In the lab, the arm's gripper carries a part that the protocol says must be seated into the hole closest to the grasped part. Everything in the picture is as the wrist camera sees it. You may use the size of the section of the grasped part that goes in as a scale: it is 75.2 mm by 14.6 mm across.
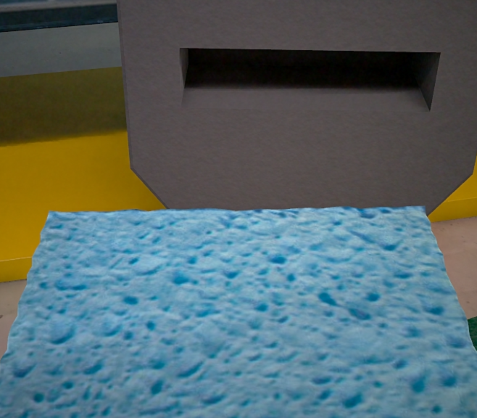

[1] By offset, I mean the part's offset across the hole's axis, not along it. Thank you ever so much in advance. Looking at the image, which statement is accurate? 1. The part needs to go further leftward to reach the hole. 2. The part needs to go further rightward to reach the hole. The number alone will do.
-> 2
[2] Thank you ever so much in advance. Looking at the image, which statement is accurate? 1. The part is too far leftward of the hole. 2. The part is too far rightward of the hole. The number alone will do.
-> 1
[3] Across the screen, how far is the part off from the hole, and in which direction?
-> 19.9 mm to the left
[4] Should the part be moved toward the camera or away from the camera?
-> away from the camera
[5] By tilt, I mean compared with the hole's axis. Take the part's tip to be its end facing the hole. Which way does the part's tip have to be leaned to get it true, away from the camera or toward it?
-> Away
